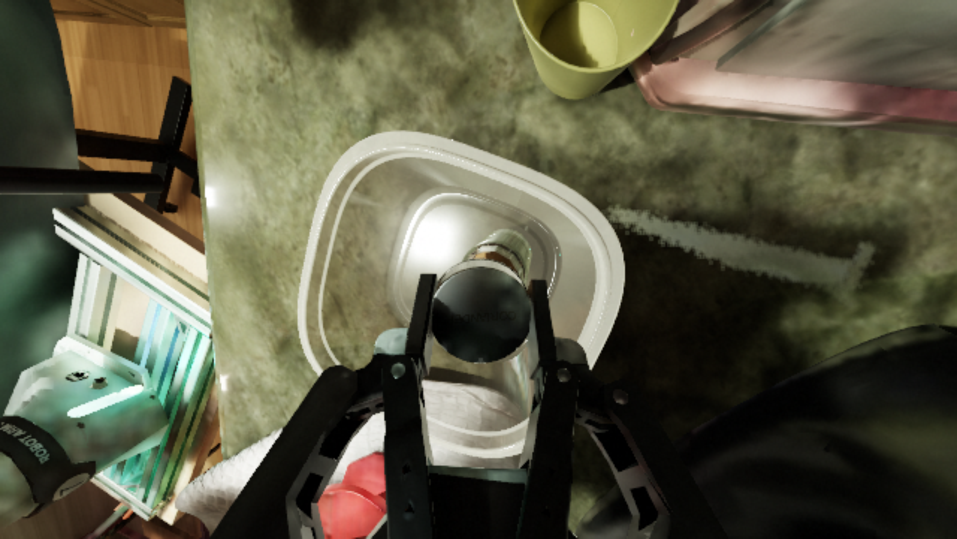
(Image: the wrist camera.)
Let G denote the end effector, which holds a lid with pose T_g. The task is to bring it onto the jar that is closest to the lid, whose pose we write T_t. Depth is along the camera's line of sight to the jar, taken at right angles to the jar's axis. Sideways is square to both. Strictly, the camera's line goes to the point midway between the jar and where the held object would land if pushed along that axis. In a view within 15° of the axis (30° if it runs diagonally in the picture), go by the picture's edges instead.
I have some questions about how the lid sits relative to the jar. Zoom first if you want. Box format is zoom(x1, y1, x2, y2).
zoom(400, 220, 550, 370)
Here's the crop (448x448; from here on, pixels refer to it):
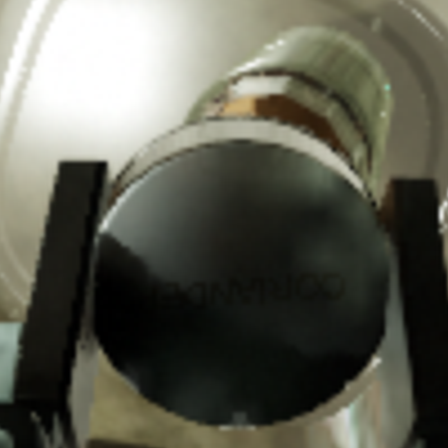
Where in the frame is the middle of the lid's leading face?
[238, 254]
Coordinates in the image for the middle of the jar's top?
[262, 184]
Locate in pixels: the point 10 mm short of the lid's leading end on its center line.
[239, 278]
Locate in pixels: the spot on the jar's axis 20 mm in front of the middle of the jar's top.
[242, 216]
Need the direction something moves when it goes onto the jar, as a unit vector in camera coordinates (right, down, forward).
[0.20, -0.23, 0.95]
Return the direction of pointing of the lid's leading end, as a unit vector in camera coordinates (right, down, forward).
[0.00, -0.24, 0.97]
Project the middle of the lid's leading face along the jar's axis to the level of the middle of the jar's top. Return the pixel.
[272, 194]
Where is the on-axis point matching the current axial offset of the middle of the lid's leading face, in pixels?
[226, 241]
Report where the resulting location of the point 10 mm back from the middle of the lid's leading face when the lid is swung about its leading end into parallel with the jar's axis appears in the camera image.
[225, 278]
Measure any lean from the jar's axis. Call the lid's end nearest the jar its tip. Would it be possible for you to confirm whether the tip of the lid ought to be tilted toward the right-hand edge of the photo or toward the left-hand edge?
It ought to be tilted toward the right-hand edge.
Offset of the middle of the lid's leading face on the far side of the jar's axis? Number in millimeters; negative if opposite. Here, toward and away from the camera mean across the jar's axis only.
0.8
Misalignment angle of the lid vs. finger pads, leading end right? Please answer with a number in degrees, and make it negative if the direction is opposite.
0
